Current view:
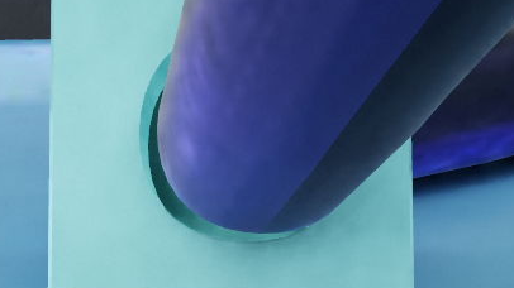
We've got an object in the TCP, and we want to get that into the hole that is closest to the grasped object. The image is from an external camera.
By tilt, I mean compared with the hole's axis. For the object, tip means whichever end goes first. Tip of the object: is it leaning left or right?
Left.

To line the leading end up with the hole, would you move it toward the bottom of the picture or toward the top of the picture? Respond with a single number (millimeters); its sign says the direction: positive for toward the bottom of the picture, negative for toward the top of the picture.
-2

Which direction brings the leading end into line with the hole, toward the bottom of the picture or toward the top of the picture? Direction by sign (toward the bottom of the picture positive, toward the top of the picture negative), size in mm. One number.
-2

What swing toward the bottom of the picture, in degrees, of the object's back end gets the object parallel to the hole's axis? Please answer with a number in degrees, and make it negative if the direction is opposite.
+6

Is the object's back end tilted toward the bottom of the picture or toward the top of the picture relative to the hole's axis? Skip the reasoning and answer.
Up

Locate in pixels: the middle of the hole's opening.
[247, 132]

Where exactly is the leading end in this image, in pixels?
[258, 135]

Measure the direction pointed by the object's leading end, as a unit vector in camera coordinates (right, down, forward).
[-0.16, 0.20, 0.97]

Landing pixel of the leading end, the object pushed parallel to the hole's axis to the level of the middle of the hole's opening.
[259, 145]

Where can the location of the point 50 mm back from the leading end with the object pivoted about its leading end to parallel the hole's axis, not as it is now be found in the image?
[256, 65]
